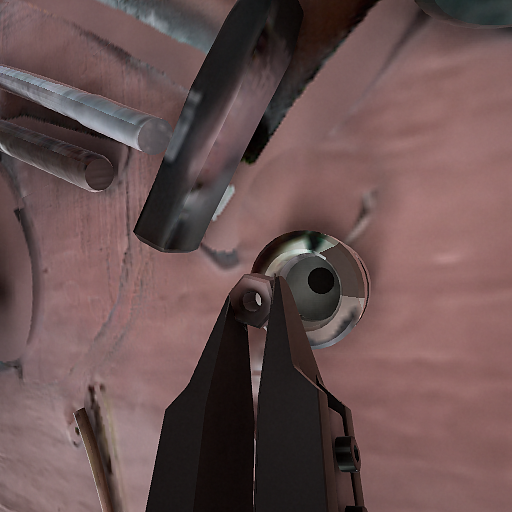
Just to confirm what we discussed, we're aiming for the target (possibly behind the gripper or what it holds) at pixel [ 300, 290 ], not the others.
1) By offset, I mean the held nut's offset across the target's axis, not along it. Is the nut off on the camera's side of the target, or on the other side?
the other side
